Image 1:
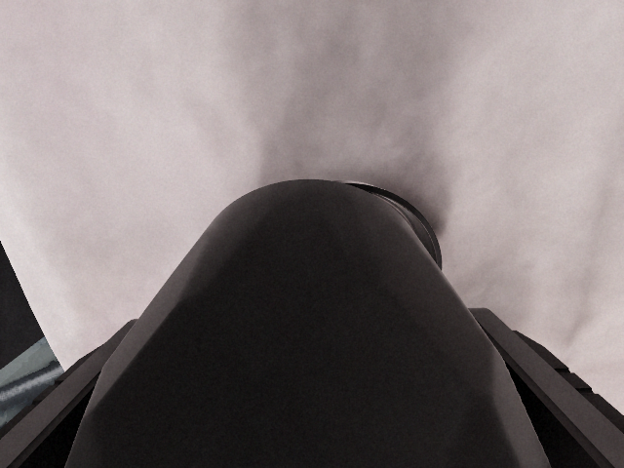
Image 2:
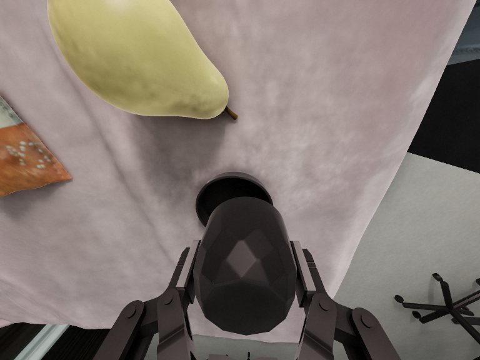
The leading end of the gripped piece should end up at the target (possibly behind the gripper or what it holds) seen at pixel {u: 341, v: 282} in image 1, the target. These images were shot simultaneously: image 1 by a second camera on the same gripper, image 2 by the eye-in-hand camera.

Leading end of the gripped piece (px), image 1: (309, 289)
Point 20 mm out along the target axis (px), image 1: (347, 314)
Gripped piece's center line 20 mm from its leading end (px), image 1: (308, 340)
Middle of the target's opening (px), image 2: (234, 211)
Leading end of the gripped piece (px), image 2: (245, 231)
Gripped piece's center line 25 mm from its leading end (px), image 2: (245, 251)
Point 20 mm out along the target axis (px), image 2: (232, 224)
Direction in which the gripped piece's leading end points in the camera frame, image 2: [0.05, -0.35, 0.94]
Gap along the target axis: 1.86 cm
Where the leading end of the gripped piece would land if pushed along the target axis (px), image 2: (246, 218)
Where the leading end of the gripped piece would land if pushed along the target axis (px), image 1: (310, 262)
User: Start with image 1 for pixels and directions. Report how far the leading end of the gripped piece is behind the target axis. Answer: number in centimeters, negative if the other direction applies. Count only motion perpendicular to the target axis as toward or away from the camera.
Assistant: -1.04
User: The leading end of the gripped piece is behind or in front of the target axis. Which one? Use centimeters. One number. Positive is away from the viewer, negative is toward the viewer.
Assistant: -1.04
